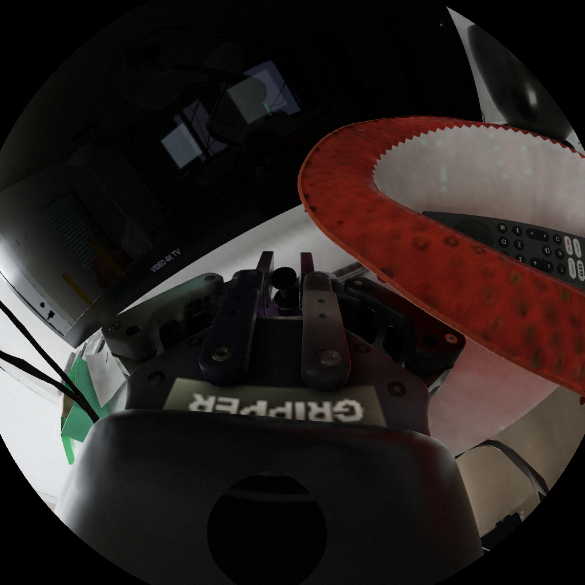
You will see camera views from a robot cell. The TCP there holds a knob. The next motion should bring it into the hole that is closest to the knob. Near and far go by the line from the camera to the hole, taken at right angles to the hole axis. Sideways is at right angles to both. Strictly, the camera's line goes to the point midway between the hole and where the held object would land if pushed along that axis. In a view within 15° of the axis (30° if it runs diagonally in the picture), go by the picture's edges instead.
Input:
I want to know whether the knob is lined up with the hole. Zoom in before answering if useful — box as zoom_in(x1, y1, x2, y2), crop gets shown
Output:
zoom_in(230, 250, 330, 350)
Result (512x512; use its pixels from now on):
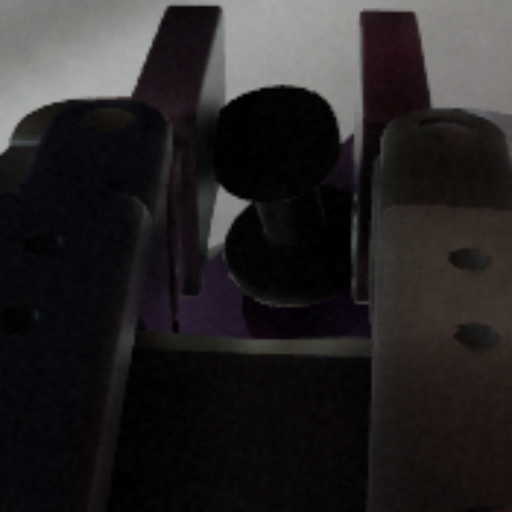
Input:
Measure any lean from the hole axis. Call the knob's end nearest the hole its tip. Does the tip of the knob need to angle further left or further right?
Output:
Further right
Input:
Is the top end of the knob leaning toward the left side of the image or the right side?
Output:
Right side
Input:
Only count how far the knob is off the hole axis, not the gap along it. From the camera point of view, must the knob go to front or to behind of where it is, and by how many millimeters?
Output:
To front, 1 mm
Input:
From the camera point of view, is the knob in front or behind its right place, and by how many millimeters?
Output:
Behind, 1 mm
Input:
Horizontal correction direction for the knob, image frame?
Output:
left
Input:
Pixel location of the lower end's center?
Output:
[301, 251]
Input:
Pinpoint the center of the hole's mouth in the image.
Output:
[314, 281]
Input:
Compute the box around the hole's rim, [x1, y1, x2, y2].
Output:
[242, 216, 390, 352]
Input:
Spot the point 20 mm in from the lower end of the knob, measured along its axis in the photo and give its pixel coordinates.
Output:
[272, 138]
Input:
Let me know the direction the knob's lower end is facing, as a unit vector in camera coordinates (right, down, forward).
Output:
[0.17, 0.69, 0.70]
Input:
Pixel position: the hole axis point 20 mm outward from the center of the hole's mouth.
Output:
[242, 188]
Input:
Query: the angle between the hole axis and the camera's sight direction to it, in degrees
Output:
45 degrees
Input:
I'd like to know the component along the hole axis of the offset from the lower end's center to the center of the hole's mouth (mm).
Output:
5 mm
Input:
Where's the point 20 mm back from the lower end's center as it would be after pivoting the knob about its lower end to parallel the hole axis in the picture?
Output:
[227, 154]
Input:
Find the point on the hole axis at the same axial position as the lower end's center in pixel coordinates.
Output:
[299, 262]
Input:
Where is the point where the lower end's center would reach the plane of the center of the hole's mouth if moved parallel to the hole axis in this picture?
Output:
[316, 271]
